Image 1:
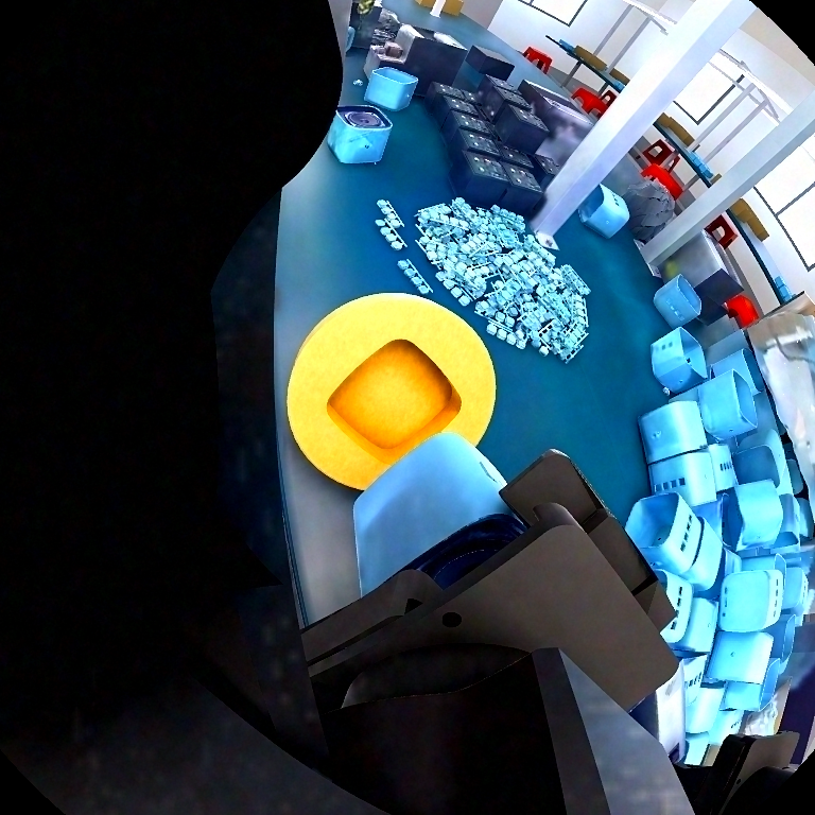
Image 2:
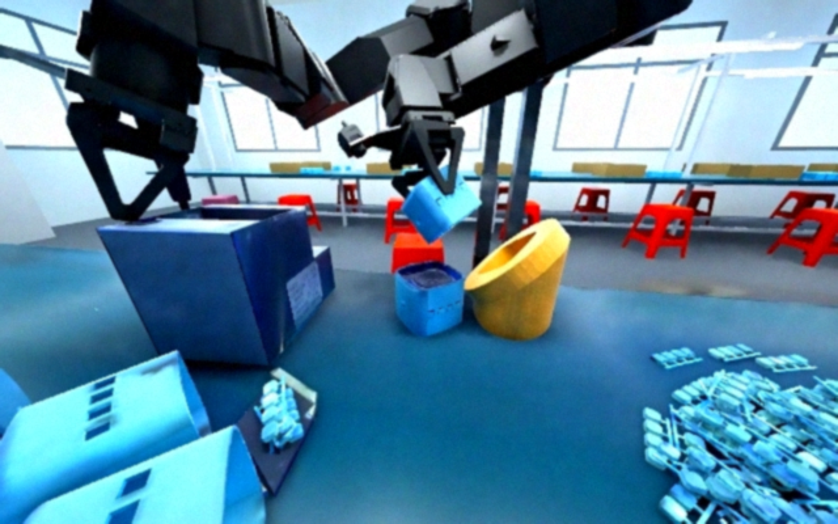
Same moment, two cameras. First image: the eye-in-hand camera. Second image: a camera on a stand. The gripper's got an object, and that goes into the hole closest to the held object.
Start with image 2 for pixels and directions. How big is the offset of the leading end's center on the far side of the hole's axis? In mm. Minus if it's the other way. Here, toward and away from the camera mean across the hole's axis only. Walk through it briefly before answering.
Image 2: leading end at [454, 225], hole at [505, 254]
Image 1: leading end at [436, 504], hole at [396, 406]
Let g be the gap along the axis, d the offset away from image 2's camera, and s the offset to the right in image 2
s ≈ -26.7 mm
In image 2 it looks 69.5 mm out along the axis: 0.98 g + 0.21 d + 0.01 s = 69.5
In image 1 it looks -0.4 mm across the axis (right is positive): -0.97 d + 0.26 s = -0.4
Solving: g = 72.6 mm, d = -6.7 mm
So: -6.7
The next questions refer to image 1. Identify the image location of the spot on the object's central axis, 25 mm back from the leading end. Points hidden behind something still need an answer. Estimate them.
[448, 534]
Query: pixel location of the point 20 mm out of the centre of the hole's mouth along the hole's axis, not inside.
[401, 419]
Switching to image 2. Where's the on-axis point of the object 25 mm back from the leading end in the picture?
[443, 210]
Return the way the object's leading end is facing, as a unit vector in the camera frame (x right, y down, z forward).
[0.61, 0.79, 0.01]
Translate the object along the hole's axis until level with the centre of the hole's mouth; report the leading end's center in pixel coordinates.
[489, 267]
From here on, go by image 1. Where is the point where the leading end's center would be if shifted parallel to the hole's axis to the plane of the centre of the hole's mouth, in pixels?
[409, 438]
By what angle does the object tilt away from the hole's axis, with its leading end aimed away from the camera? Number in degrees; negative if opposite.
+2
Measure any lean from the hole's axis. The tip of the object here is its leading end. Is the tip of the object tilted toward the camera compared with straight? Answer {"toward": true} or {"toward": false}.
{"toward": false}
